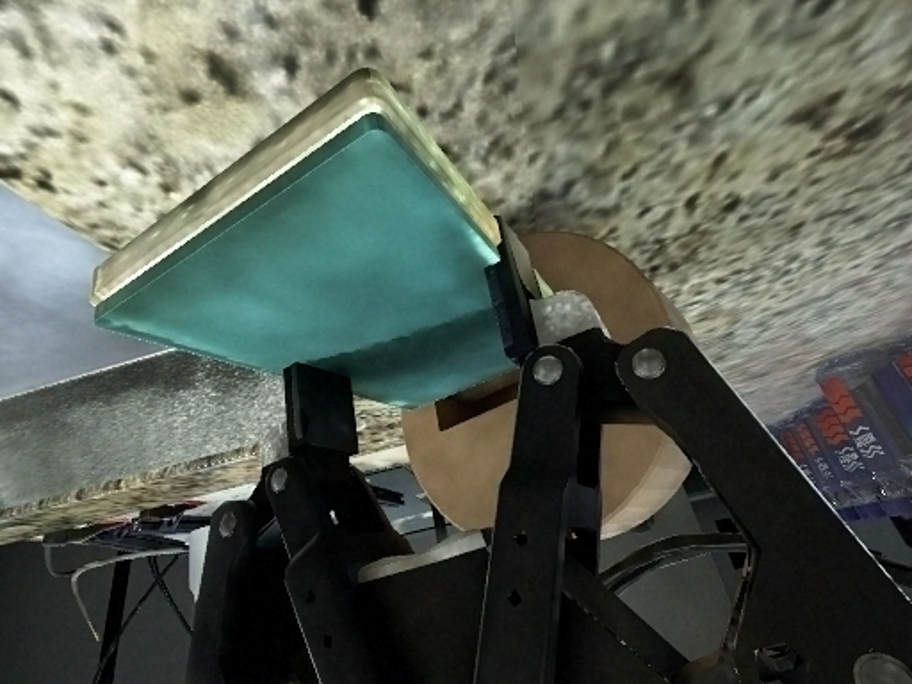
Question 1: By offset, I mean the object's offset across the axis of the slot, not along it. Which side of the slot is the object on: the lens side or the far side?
the far side
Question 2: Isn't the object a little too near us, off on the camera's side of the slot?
No
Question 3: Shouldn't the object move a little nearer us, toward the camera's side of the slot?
Yes
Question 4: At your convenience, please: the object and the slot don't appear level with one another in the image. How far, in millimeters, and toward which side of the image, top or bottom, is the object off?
Toward the top, 1.6 mm
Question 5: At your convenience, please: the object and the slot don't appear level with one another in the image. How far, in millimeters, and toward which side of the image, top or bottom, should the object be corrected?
Toward the bottom, 1.6 mm
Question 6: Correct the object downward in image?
Yes
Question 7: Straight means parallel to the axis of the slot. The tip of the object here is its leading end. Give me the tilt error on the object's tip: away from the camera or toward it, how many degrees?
Away from the camera, 11°
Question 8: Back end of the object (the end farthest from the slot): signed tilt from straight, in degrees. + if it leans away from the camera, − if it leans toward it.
-11°
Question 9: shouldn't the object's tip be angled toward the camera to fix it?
yes
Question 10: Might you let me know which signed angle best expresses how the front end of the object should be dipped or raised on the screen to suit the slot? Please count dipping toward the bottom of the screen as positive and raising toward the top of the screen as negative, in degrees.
-4°
